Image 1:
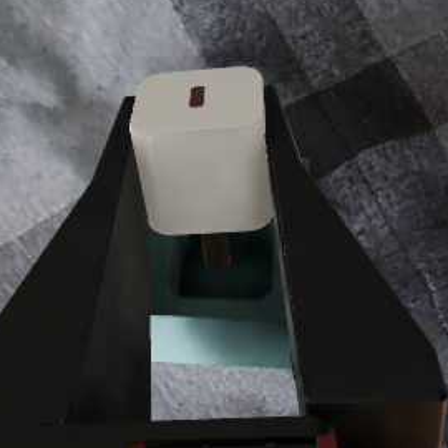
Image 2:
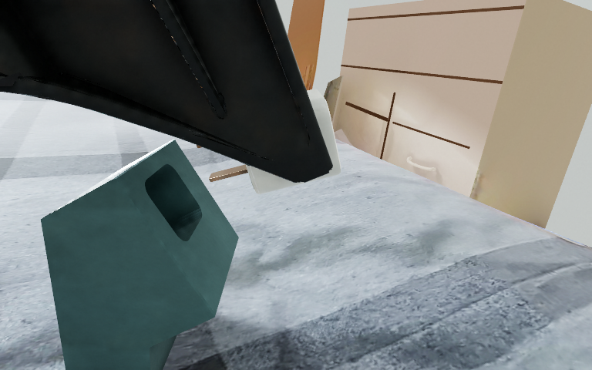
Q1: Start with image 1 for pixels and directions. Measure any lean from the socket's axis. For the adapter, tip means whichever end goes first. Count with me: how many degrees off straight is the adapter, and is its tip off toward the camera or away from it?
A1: 14.0 degrees, toward the camera.

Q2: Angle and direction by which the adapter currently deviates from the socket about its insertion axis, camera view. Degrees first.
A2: 4.5° counterclockwise

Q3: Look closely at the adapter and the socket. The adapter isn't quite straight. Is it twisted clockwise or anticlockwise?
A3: anticlockwise

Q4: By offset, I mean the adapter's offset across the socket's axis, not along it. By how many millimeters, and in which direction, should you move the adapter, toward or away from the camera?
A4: 8.1 mm away from the camera

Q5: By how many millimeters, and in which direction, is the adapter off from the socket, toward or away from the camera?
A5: 8.1 mm toward the camera
